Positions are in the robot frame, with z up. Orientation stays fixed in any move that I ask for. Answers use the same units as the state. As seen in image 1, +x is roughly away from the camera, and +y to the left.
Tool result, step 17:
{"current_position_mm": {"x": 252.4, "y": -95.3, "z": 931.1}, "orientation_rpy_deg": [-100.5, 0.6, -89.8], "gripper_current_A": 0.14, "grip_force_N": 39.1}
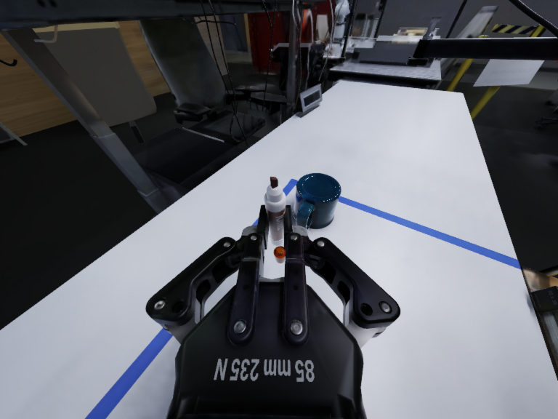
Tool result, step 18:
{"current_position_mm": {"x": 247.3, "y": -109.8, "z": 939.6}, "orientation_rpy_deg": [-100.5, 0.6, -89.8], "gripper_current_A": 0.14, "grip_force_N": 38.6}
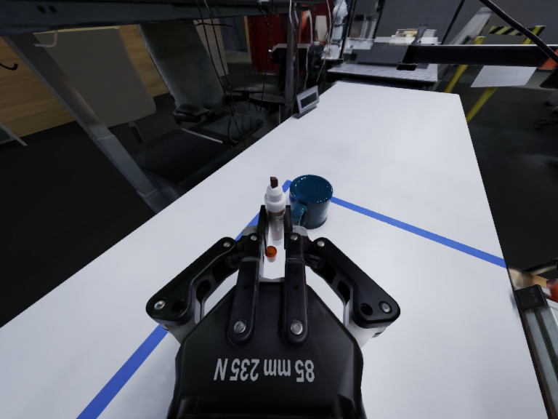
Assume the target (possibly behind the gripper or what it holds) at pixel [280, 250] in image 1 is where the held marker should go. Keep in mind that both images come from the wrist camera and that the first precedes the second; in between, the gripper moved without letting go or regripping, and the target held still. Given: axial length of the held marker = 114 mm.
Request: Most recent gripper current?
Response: 0.14 A

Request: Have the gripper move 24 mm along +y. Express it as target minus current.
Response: {"x": 0.0, "y": 24.0, "z": 0.0}
